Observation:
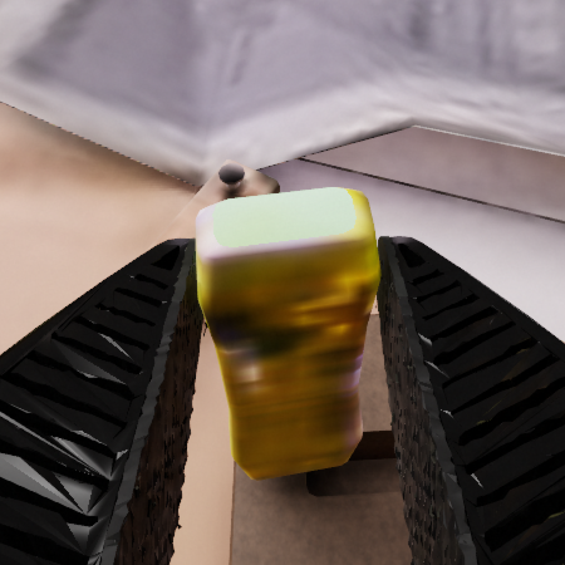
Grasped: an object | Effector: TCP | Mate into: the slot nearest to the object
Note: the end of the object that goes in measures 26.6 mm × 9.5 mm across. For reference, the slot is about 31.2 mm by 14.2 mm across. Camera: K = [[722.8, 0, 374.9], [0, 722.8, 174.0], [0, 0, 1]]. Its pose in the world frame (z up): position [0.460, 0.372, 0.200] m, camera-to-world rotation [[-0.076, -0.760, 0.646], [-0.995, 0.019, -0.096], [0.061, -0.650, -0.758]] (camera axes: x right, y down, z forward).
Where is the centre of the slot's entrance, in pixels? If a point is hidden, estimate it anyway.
(372, 461)

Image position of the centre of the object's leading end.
(297, 454)

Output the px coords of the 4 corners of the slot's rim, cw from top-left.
(305, 434), (435, 427), (443, 489), (305, 497)

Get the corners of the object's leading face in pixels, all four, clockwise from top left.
(245, 443), (343, 425), (350, 465), (248, 483)

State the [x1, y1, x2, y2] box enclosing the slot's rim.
[305, 427, 443, 497]

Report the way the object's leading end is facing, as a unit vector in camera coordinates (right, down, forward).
[-0.07, 0.59, 0.80]

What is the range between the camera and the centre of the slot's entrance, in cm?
18.1 cm

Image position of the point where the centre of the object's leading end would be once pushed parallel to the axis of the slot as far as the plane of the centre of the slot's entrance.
(298, 466)

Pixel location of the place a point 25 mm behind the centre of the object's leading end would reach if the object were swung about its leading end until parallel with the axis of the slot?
(294, 408)

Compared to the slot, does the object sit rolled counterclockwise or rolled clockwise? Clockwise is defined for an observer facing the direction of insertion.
counterclockwise

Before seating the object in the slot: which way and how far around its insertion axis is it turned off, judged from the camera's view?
counterclockwise 6.9°

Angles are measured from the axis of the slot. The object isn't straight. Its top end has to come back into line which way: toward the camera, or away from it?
away

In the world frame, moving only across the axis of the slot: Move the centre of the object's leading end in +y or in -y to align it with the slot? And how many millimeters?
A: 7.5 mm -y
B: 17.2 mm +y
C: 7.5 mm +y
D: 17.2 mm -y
D

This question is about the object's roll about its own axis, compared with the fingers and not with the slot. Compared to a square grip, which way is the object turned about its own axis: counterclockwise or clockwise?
counterclockwise

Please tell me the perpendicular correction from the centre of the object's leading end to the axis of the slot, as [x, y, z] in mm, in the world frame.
[0.1, -17.2, 0.0]

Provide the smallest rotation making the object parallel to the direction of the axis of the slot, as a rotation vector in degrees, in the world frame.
[0, 4, 0]

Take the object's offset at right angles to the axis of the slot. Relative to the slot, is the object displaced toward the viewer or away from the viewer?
Toward the viewer

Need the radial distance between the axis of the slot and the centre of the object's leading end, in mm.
17.2
